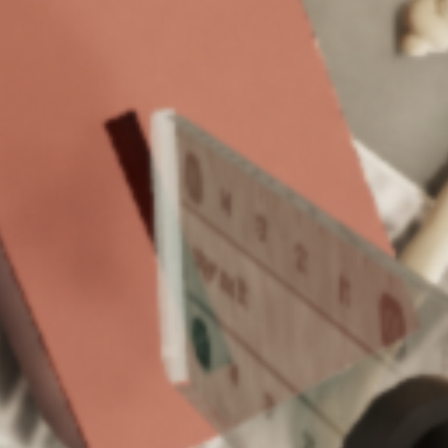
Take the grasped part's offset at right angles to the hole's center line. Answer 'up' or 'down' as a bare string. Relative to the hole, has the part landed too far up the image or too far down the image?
up
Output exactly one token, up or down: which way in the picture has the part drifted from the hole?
up
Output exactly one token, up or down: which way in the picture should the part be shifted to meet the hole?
down
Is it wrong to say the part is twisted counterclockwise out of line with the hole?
Yes
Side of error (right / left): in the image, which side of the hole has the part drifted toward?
Left
